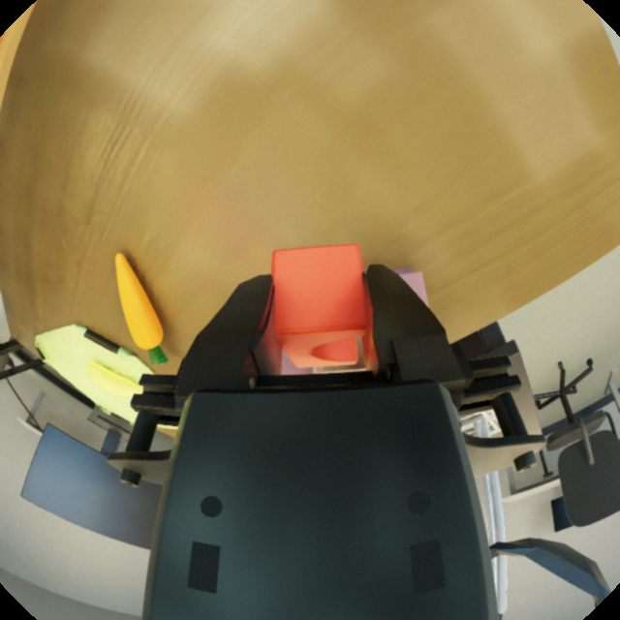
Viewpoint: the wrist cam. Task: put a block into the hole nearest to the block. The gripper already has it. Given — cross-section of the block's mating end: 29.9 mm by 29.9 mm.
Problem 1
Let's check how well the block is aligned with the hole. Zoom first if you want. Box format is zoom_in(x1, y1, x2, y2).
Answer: zoom_in(220, 210, 450, 440)
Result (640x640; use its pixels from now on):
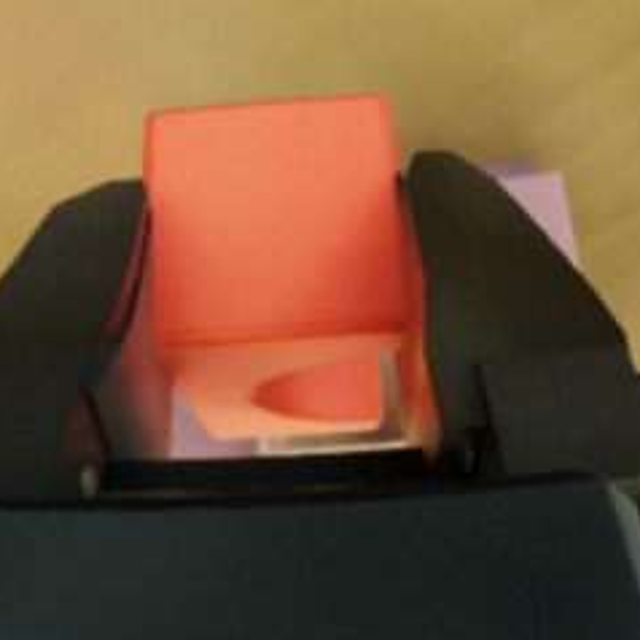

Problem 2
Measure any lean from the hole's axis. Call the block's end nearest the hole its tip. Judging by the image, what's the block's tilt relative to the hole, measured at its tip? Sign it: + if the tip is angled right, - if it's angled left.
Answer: -8.9°

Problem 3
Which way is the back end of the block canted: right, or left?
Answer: It's canted right.

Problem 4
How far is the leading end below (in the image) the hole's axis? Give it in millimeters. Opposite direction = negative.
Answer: 1

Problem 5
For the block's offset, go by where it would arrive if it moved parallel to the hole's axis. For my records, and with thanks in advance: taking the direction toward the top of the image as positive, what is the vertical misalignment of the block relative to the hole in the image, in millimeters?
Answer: -1 mm

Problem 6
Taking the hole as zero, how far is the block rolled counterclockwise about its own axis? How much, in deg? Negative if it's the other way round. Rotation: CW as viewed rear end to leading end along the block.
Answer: 0.7

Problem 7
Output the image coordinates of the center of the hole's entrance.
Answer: (354, 354)

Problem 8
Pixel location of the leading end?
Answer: (290, 354)

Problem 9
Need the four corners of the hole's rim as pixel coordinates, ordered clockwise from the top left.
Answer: (262, 279), (435, 259), (454, 435), (268, 451)

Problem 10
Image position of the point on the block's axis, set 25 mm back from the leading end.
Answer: (282, 308)

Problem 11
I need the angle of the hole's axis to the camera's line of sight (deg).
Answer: 17.2

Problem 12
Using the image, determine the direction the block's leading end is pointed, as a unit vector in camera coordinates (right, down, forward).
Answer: [0.10, 0.36, 0.93]

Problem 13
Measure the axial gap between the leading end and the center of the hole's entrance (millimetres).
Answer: 8

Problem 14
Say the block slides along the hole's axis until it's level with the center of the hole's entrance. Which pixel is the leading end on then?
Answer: (299, 365)

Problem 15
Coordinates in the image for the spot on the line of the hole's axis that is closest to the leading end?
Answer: (348, 342)

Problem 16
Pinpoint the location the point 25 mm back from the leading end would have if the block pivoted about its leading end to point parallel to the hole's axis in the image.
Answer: (256, 309)

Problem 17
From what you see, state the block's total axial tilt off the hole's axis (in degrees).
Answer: 8.9
